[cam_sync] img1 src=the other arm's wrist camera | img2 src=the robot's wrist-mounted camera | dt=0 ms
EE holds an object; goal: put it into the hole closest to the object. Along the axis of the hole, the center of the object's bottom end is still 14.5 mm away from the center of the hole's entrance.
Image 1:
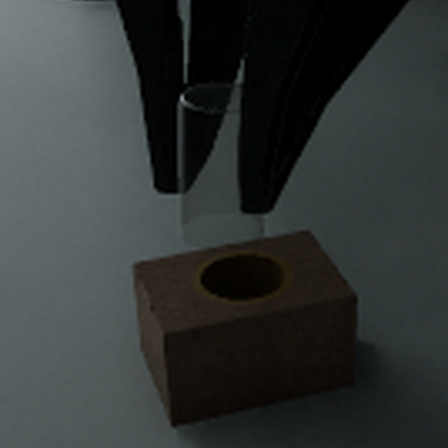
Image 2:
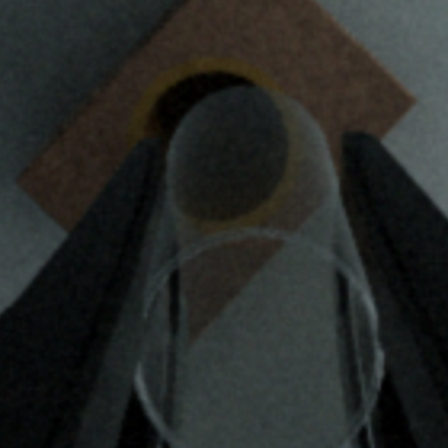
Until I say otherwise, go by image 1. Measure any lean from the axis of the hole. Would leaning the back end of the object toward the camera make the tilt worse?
No

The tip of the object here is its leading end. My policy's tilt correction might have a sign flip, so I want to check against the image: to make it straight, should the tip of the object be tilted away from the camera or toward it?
The tip should be tilted away from the camera.

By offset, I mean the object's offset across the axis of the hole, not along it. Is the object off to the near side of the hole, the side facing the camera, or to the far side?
far

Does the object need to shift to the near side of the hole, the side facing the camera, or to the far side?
near

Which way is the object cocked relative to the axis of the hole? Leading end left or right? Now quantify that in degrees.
2.1° left
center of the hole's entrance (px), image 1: (242, 276)
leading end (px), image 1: (222, 232)
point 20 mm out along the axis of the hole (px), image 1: (241, 215)
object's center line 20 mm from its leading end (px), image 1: (222, 166)
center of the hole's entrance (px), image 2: (215, 146)
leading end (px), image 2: (248, 166)
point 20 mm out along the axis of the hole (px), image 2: (211, 194)
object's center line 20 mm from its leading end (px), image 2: (251, 237)
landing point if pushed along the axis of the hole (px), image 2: (246, 134)
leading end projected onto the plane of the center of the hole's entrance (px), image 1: (224, 275)

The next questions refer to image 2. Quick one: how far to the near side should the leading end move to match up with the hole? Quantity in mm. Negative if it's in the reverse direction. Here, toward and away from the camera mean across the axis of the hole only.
-1.9

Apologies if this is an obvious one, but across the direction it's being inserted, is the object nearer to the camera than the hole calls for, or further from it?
nearer
